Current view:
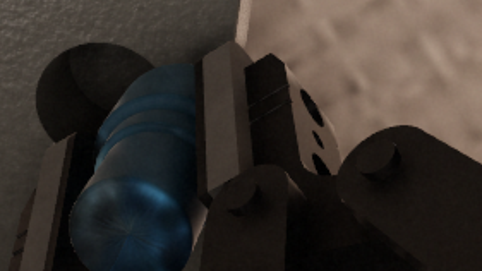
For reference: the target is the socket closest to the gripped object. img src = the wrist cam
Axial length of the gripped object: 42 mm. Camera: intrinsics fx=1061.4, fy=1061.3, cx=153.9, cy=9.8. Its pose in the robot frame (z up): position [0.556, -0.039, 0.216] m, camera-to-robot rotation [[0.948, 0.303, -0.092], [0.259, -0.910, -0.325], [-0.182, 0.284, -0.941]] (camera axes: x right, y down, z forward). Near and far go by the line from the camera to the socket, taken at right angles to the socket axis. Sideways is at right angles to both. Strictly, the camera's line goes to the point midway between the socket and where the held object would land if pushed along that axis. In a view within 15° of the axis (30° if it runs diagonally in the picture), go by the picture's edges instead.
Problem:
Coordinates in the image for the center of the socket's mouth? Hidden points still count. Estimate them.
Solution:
(103, 105)

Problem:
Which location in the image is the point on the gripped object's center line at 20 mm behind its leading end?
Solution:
(166, 172)

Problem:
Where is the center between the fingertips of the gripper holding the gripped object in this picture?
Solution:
(172, 156)

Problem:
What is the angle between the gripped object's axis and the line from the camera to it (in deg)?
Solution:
23

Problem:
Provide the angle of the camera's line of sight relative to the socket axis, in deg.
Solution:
26

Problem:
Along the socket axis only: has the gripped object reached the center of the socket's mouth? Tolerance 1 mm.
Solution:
no

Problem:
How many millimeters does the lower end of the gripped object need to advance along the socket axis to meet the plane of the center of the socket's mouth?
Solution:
11 mm

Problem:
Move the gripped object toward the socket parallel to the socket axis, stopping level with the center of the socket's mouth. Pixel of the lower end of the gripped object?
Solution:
(196, 102)

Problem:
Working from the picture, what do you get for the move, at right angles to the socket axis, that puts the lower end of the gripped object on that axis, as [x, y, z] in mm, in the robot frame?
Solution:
[-16.6, -6.5, 0.0]

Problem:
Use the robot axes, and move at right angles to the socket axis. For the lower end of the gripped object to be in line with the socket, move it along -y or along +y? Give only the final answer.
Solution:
-y

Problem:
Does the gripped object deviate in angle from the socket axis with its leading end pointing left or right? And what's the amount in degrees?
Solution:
1° right

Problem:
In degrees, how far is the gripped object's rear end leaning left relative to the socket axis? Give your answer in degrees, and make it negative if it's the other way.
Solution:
1

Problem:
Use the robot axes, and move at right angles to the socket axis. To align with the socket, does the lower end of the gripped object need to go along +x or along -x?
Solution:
-x

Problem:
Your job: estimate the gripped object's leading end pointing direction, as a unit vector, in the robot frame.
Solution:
[0.02, -0.02, -1.00]

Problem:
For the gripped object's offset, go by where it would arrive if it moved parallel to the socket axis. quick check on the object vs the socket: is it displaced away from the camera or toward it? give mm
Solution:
toward the camera, 9 mm

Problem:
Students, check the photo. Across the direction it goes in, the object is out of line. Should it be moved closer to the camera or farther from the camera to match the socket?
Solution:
Farther

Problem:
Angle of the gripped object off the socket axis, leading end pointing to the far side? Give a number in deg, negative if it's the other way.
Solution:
1

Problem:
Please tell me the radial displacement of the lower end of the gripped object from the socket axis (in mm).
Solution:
18
